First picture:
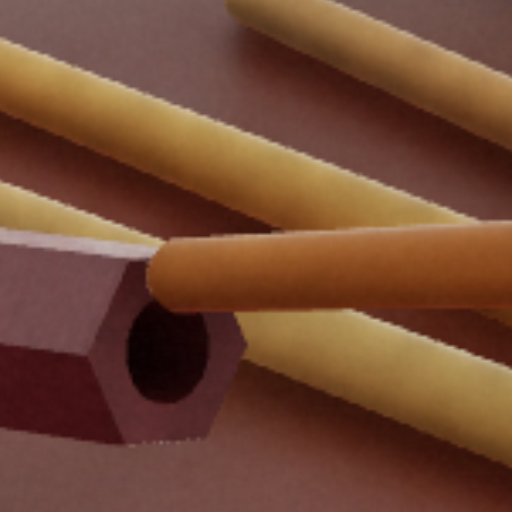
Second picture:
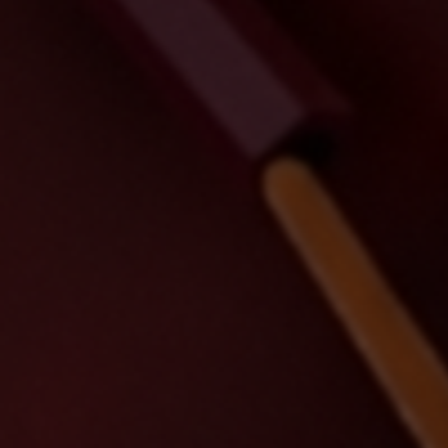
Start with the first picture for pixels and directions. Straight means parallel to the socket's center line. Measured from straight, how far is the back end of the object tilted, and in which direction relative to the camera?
6.0°, toward the camera
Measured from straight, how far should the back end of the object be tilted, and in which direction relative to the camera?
6.0°, away from the camera
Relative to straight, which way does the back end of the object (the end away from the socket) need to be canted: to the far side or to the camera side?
Far side
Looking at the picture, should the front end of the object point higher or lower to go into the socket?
higher
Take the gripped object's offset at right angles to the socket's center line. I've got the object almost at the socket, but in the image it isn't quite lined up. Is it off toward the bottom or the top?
top
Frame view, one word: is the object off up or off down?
up
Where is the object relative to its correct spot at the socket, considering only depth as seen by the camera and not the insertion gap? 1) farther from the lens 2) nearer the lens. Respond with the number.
2
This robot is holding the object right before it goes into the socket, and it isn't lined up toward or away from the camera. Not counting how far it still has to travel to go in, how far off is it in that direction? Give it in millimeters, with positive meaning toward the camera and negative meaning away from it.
+2.7 mm
